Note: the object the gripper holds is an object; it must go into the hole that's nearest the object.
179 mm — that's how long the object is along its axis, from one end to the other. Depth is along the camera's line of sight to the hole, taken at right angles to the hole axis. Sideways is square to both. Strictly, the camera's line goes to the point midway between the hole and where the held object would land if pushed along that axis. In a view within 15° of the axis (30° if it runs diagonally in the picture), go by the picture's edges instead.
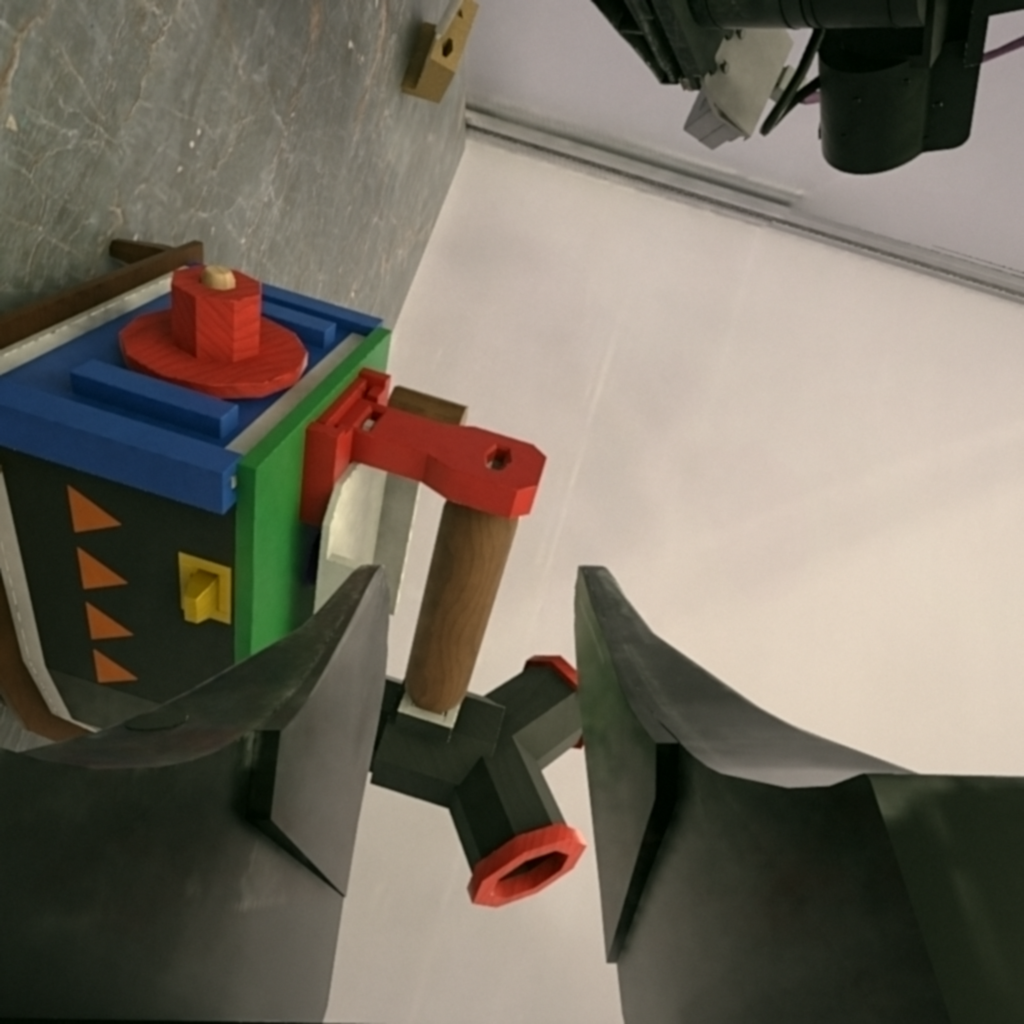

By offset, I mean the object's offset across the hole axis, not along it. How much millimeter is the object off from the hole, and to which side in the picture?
9.5 mm to the left
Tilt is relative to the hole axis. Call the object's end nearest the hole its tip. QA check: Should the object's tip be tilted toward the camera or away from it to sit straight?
The tip should be tilted 12.5° toward the camera.
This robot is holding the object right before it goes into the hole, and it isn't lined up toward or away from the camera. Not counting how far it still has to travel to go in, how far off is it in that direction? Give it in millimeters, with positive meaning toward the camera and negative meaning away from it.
-3.5 mm
